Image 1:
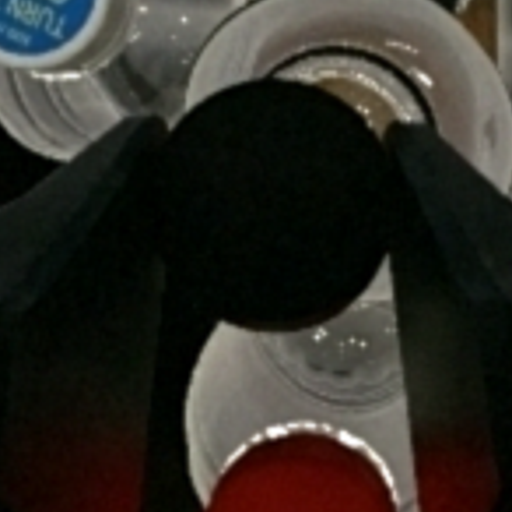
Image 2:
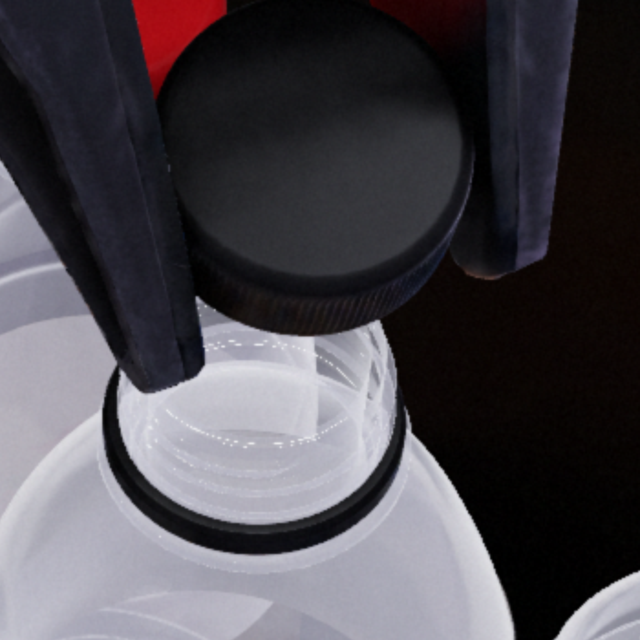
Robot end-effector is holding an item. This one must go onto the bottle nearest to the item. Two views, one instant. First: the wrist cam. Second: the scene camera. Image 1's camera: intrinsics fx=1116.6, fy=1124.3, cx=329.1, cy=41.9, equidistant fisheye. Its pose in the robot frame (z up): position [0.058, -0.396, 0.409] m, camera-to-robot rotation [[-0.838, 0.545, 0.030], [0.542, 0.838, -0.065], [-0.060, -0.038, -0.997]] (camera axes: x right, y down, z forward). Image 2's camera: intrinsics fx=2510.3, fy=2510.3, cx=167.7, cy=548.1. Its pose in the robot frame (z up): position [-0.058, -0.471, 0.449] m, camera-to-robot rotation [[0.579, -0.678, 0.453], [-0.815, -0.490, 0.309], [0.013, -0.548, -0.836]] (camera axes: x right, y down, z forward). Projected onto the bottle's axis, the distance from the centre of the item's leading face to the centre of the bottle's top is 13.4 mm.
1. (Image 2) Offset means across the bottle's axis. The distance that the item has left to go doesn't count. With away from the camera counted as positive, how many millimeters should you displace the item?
-9.0 mm

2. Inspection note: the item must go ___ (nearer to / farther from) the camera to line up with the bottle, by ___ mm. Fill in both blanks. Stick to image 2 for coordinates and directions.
Nearer to, 9.0 mm

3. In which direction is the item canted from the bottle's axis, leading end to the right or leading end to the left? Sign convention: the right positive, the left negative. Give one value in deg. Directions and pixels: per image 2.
-5

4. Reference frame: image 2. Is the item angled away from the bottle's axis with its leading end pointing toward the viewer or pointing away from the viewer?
away

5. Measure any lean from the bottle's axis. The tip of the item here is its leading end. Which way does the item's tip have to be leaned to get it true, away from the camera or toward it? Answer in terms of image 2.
Toward

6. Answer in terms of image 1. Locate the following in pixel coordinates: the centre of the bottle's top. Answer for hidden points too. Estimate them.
x=330, y=155

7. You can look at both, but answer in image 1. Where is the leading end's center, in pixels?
x=274, y=215

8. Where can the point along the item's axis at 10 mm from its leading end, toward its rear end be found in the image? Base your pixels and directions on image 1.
x=271, y=197

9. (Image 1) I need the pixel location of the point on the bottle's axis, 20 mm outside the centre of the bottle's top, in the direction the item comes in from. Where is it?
x=320, y=165

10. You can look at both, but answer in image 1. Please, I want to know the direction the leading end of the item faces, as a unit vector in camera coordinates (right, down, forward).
[-0.02, 0.36, 0.93]

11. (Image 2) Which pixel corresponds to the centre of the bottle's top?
x=260, y=346

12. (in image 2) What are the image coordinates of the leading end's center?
x=300, y=186

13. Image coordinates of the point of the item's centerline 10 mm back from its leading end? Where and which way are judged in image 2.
x=312, y=144

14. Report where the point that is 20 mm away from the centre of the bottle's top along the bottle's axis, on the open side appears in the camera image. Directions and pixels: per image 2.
x=269, y=210

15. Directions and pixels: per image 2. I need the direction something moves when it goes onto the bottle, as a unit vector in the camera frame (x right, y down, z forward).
[-0.01, 0.55, 0.84]

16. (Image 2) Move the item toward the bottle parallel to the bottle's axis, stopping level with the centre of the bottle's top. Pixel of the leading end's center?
x=292, y=276

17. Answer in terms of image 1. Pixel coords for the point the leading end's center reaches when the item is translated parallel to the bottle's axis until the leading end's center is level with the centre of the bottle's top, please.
x=284, y=204

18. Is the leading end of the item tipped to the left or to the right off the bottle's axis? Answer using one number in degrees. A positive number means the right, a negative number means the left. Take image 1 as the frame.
-4
